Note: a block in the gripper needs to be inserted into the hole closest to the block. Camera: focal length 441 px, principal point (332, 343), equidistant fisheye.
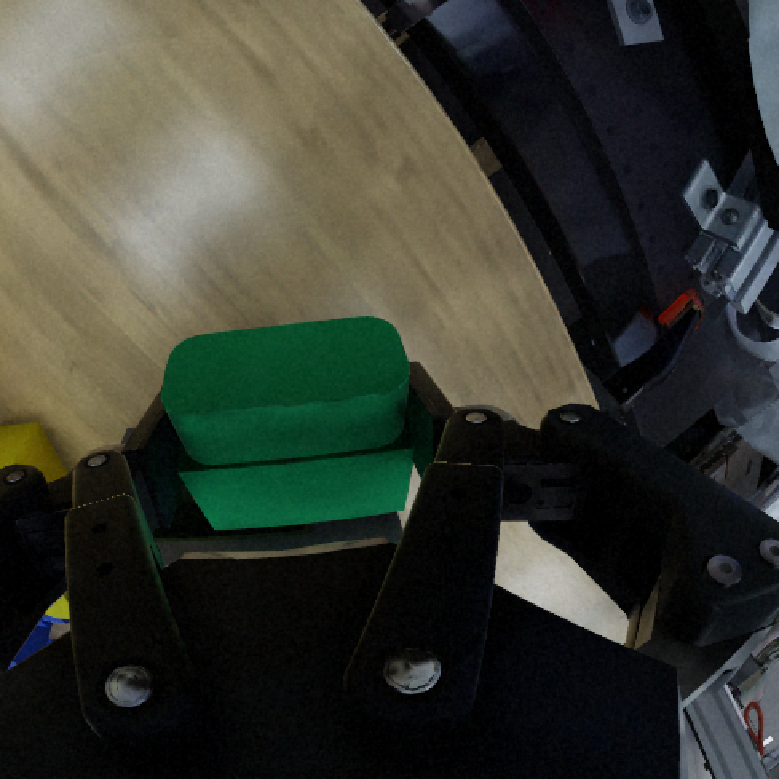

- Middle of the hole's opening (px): (215, 502)
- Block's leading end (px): (305, 482)
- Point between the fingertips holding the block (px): (292, 404)
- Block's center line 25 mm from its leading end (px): (296, 441)
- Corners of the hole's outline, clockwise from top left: (143, 477), (299, 465), (304, 529), (125, 538)
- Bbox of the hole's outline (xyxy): [125, 465, 304, 538]
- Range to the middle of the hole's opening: 16.5 cm
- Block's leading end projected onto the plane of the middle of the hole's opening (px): (307, 499)
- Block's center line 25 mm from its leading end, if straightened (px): (297, 425)

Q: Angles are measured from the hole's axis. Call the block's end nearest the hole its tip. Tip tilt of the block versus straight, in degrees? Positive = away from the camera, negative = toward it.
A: +14°

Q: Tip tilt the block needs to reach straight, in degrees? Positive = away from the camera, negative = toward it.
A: -14°

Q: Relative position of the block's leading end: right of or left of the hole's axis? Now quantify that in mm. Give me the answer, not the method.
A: 32.6 mm right

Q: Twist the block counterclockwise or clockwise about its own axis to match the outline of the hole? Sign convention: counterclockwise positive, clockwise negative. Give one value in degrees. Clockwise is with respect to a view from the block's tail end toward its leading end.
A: 1

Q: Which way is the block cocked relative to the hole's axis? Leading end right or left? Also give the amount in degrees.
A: 4° right

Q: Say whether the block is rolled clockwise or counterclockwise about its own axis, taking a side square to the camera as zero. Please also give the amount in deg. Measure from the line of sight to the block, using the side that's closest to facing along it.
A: 6° clockwise
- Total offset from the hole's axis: 33.8 mm
